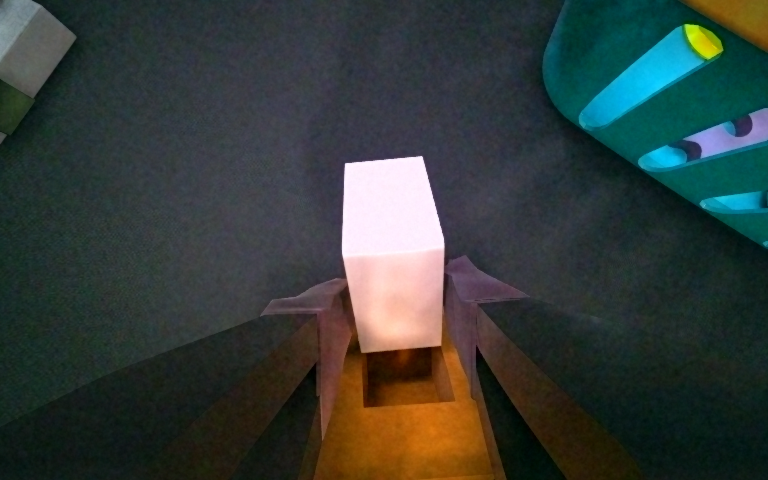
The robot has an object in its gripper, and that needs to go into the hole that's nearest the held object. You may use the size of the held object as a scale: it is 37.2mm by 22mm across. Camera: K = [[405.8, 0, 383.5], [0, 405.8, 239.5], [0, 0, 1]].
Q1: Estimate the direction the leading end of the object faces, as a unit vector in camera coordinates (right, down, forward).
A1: [0.07, 0.76, 0.65]

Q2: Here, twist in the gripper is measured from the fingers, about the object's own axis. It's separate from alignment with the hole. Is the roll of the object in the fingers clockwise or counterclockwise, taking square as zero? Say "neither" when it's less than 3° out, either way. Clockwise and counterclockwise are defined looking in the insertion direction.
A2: Counterclockwise

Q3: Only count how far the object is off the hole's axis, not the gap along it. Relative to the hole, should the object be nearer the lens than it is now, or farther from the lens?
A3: Nearer

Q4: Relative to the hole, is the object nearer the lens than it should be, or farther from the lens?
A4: Farther

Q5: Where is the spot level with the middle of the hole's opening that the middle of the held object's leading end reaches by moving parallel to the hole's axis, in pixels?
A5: (397, 332)

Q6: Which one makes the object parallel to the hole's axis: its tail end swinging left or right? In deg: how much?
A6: Right, 1°

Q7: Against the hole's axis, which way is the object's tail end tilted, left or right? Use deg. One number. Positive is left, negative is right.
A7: 1

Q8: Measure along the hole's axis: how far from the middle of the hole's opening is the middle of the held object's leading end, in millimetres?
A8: 12 mm

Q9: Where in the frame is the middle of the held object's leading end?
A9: (396, 299)

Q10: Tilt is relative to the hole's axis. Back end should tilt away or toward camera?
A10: away

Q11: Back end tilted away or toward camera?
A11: toward

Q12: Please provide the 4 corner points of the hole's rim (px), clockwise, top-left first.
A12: (362, 322), (432, 318), (457, 401), (361, 407)

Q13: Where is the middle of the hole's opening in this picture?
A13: (402, 356)

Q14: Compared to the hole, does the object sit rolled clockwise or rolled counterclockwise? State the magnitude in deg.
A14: Clockwise, 1°

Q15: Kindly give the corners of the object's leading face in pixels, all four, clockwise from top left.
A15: (360, 259), (423, 254), (441, 348), (361, 355)

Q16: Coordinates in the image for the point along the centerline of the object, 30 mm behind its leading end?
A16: (389, 220)
